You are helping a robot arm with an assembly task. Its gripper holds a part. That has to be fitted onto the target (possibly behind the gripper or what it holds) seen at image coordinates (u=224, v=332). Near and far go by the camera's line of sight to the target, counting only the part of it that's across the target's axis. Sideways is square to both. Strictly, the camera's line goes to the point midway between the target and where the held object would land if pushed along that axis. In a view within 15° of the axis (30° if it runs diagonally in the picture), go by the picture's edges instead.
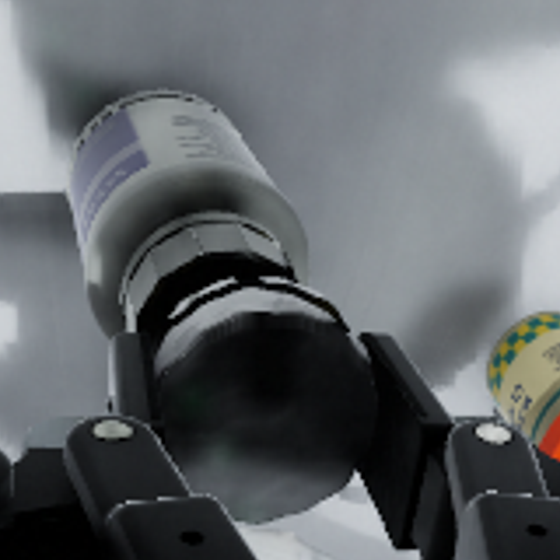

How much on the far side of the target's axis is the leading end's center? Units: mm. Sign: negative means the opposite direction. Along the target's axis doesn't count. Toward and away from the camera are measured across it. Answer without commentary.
3.8
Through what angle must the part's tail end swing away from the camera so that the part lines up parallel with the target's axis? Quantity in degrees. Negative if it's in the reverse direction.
11
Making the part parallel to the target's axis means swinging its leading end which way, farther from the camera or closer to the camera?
Closer
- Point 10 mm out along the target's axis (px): (236, 361)
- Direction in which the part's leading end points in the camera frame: [0.00, -0.29, 0.96]
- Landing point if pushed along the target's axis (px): (234, 347)
